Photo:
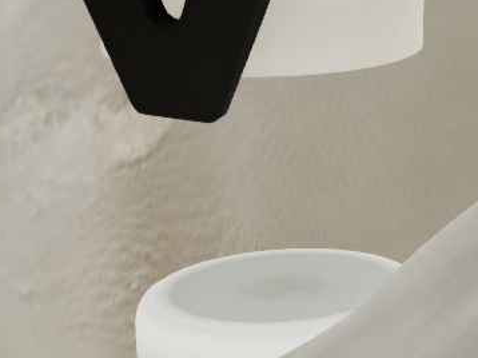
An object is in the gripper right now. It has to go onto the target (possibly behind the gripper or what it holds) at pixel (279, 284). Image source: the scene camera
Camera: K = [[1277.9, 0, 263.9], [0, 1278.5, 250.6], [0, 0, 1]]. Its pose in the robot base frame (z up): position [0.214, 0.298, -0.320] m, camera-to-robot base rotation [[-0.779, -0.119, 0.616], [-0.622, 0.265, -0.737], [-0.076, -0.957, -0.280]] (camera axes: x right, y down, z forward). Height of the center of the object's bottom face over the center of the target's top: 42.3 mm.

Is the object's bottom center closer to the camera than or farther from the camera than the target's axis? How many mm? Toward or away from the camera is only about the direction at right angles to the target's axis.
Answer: Farther, 0.2 mm
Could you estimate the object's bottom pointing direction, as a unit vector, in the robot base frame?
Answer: [0.08, -0.01, -1.00]
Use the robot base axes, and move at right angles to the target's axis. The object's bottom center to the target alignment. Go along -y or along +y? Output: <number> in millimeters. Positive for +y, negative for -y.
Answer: 0.2
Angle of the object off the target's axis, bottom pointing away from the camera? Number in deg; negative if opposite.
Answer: 3
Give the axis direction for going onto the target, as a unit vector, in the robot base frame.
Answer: [0.00, 0.00, -1.00]
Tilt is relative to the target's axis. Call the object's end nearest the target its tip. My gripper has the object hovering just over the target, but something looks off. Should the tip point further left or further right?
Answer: Further right.
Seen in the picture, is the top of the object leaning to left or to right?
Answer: right
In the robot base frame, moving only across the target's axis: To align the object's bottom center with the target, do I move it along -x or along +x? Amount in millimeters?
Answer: -x, 0.1 mm
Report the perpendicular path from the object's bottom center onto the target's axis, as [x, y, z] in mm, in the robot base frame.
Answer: [-0.1, 0.2, 0.0]
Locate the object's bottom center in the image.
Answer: [261, 43]
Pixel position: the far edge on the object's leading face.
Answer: [260, 17]
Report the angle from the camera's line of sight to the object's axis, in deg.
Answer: 80°
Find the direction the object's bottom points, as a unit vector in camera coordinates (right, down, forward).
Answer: [0.02, 0.94, 0.34]
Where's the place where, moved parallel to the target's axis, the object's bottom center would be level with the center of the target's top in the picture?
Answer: [280, 283]
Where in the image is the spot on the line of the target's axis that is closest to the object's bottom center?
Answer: [261, 43]
